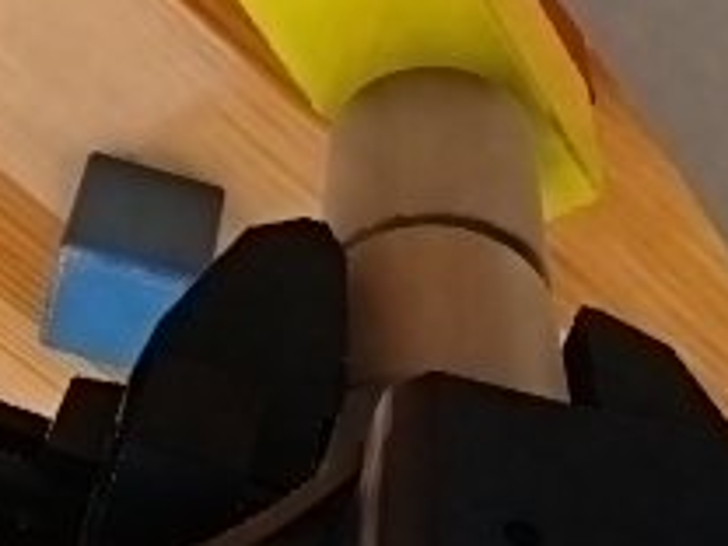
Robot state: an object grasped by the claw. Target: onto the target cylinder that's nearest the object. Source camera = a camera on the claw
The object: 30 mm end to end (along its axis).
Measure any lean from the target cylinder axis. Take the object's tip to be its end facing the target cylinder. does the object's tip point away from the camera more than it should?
yes
